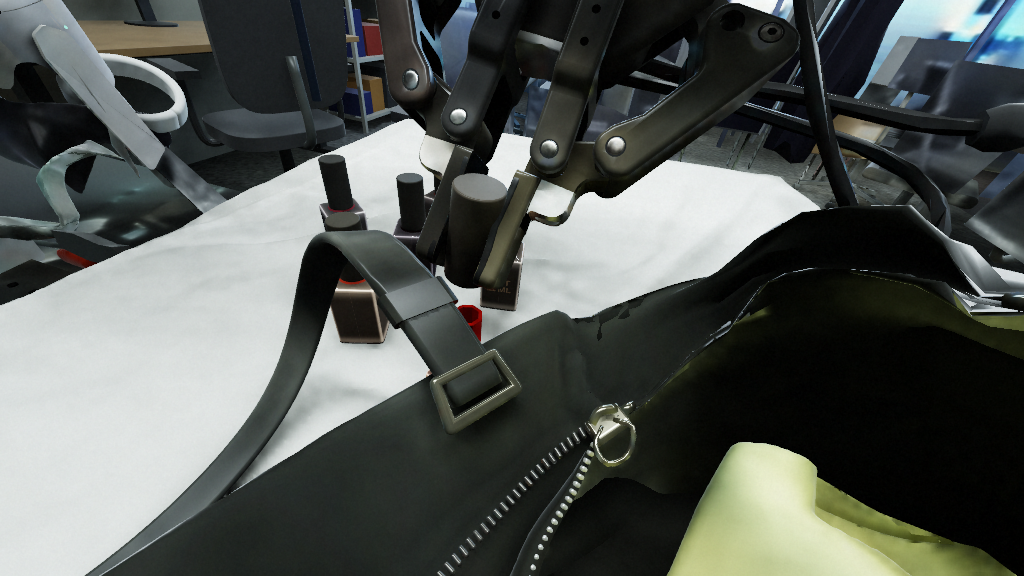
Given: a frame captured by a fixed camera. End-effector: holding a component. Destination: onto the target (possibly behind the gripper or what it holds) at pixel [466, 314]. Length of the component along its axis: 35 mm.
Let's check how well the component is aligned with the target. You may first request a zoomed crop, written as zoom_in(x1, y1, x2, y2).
zoom_in(350, 130, 620, 400)
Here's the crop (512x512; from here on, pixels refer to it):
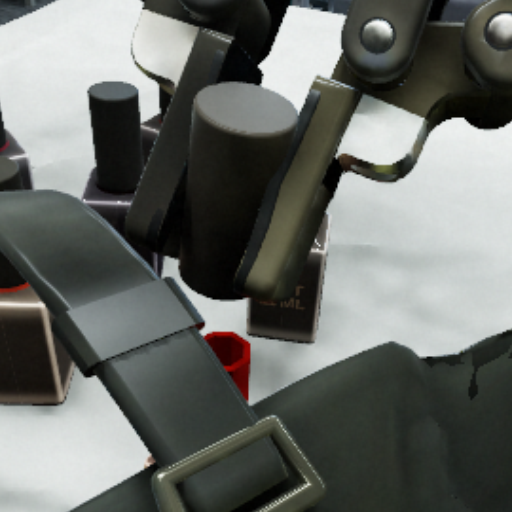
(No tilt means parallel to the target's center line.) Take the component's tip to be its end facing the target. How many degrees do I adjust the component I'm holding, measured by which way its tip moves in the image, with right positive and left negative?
6°
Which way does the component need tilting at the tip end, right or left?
Right
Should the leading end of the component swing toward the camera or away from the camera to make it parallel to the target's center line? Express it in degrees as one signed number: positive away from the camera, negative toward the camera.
-5
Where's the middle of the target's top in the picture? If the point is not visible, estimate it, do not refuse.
[221, 350]
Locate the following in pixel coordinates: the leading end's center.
[223, 271]
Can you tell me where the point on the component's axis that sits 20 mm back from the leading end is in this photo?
[235, 184]
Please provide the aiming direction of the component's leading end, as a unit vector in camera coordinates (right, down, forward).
[-0.19, 0.72, 0.67]
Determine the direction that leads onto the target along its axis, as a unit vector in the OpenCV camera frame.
[-0.09, 0.78, 0.62]
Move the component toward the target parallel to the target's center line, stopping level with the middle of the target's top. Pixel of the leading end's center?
[221, 350]
